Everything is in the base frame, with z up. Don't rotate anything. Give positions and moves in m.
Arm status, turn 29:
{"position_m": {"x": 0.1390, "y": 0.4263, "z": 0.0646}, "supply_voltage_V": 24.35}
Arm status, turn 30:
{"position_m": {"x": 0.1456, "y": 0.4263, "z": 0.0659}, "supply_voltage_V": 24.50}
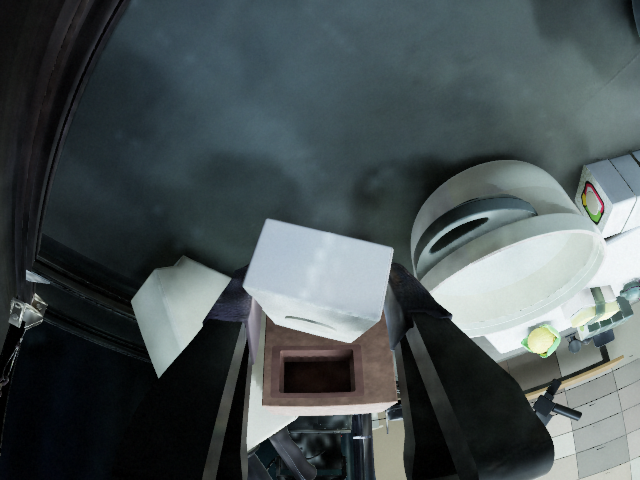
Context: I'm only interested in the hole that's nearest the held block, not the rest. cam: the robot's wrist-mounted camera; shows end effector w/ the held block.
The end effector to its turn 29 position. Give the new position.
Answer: {"x": 0.1390, "y": 0.4263, "z": 0.0646}

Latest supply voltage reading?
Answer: 24.50 V

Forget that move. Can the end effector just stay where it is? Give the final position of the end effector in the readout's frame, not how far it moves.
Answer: {"x": 0.1456, "y": 0.4263, "z": 0.0659}
